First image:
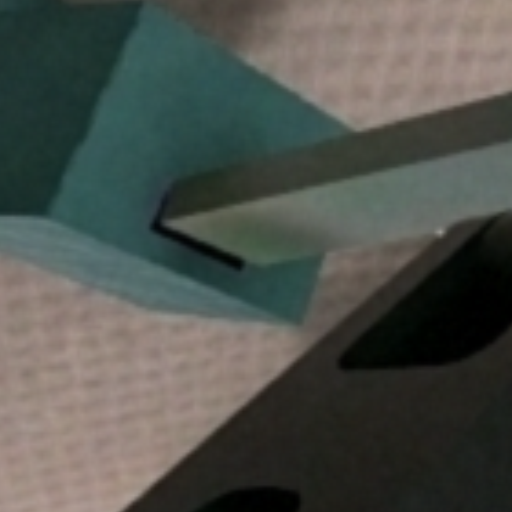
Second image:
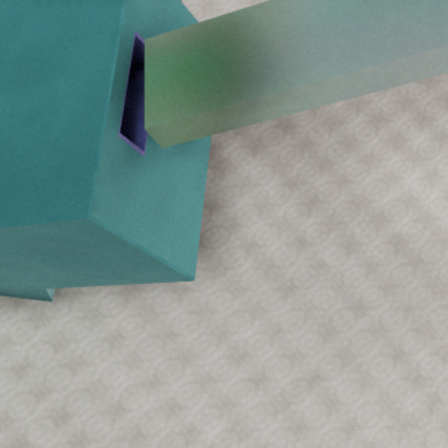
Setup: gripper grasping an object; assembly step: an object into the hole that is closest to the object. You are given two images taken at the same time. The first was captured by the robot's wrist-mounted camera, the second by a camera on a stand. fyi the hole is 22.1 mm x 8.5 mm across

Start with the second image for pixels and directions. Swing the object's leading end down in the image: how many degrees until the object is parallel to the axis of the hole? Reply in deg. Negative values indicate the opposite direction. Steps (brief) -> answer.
Leading end at (152, 93)
50 mm back along its center line: (403, 20)
If it were straight, that would be at (400, 44)
The difference has a component of 22.8 px up in the image
At about 5.91 px/mm, that's 22.8 / 5.91 = 3.9 mm
Its back end leans asin(3.9 / 50) = 4° that way, so its leading end points down in the image
Final answer: -4
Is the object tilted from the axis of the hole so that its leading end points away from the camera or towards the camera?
Towards
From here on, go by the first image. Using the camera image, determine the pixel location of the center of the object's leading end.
(217, 223)
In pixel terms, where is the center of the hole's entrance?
(206, 228)
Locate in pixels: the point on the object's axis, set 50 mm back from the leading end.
(409, 180)
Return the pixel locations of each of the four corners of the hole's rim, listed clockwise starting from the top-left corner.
(169, 182), (257, 226), (240, 271), (149, 230)
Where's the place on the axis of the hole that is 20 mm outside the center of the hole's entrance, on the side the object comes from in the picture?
(286, 232)
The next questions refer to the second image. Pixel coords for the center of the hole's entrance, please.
(139, 93)
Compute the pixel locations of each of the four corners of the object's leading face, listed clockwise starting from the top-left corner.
(143, 39), (159, 61), (162, 148), (144, 129)
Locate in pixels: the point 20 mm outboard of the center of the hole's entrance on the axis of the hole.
(227, 75)
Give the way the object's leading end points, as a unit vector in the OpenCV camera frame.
[-0.93, 0.19, 0.32]
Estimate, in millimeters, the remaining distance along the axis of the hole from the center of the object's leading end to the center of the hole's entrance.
2.5 mm
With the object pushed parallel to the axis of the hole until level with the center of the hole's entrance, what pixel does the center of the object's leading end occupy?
(142, 95)
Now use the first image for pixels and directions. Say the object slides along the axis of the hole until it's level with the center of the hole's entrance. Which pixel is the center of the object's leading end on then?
(208, 223)
